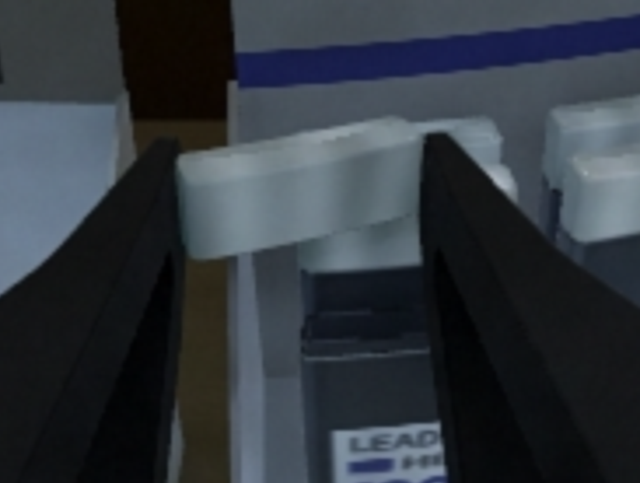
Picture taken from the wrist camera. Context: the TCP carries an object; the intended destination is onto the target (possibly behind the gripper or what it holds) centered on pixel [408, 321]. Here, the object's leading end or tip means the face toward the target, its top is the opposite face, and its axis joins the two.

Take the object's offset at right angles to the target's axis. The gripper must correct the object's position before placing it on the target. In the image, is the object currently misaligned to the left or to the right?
To the left
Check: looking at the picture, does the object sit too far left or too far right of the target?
Too far left
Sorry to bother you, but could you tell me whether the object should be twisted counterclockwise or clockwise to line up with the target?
Clockwise
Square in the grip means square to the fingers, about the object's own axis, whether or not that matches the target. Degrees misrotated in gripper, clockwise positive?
-20°
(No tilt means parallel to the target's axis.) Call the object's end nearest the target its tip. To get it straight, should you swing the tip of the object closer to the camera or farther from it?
farther
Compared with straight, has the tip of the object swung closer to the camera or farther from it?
closer
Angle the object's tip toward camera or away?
away
